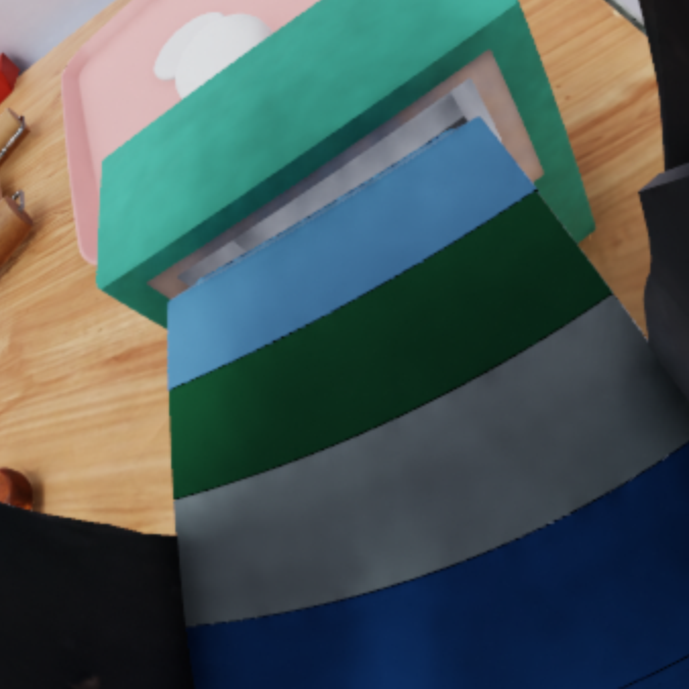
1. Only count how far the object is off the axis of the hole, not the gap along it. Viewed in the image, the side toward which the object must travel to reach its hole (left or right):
Right

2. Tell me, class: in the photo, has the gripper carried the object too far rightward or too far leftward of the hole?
It has carried it too far leftward.

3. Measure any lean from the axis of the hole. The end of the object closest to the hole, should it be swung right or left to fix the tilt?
It should be swung left.

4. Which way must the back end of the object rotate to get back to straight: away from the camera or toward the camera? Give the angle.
Away from the camera, 4.2°

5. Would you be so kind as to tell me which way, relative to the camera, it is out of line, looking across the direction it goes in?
Toward the camera

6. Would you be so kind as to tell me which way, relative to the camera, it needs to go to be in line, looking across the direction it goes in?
Away from the camera

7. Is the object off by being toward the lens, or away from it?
Toward the lens, 3.6 mm.
